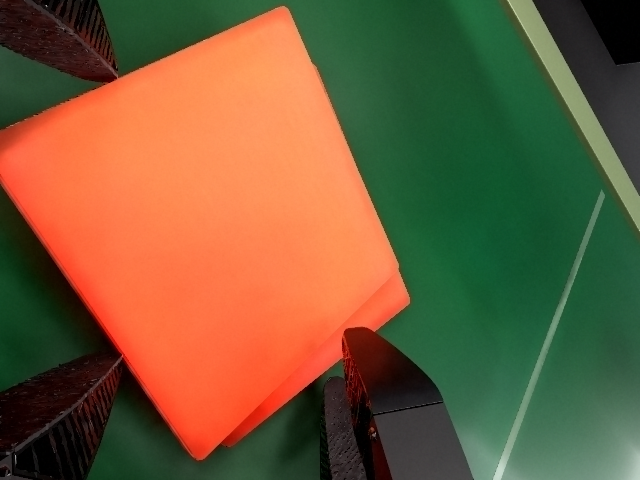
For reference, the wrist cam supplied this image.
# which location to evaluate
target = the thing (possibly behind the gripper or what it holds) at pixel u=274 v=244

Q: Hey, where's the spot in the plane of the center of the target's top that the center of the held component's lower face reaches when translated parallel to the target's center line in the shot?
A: (219, 225)
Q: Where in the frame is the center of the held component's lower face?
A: (230, 223)
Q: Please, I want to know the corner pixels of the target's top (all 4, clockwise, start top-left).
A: (56, 154), (315, 61), (412, 301), (225, 462)
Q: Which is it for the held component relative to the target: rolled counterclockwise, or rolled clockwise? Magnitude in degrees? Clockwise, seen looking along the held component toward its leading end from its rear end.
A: counterclockwise, 7 deg
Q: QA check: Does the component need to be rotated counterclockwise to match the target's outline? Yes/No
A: No
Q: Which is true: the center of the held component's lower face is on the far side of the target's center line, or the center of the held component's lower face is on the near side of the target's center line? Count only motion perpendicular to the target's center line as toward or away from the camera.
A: near side
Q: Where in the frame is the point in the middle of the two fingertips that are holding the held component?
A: (133, 218)
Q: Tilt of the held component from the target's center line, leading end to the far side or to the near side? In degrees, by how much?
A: near side, 1 deg
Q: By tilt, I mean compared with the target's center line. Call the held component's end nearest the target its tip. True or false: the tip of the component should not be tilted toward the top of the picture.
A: True
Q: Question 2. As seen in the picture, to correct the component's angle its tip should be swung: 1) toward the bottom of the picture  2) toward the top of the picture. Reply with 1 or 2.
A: 1
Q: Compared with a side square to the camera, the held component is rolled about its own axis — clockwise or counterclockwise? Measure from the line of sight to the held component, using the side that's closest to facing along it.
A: counterclockwise
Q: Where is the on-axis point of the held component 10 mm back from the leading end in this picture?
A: (242, 224)
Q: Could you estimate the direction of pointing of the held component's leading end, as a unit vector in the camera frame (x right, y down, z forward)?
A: [-0.62, -0.06, 0.78]
